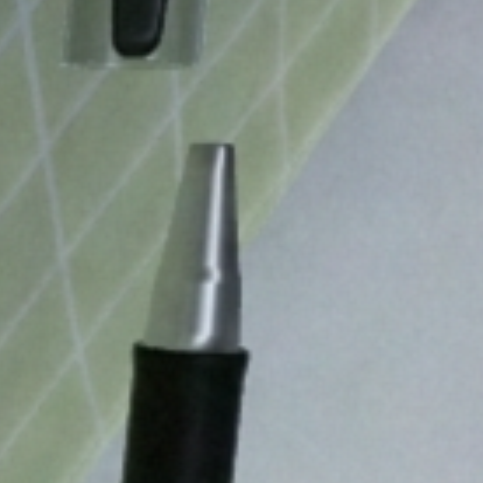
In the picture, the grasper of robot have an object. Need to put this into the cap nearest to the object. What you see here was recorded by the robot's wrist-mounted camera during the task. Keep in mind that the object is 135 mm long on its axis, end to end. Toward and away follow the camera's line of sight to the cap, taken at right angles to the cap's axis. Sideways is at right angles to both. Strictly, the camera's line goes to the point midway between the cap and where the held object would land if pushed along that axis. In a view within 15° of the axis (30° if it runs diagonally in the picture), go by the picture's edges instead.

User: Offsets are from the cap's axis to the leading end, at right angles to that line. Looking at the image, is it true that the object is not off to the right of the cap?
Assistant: No
